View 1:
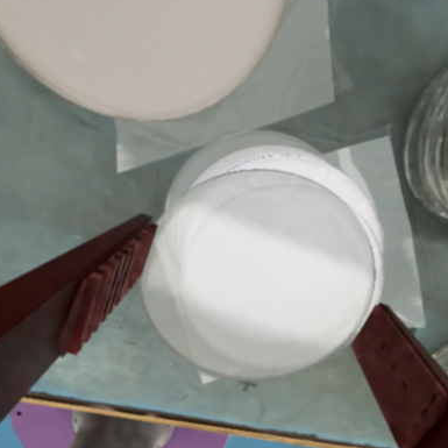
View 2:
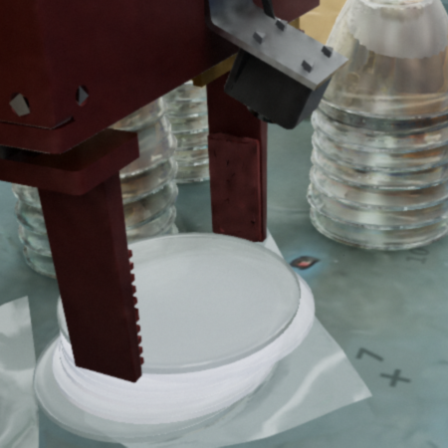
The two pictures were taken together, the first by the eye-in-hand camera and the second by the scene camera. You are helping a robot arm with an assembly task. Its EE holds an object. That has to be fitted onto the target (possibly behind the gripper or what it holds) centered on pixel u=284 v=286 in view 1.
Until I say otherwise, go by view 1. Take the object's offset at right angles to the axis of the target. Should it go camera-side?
No.
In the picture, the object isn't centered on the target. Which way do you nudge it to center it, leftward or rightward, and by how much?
Rightward, 9.6 mm
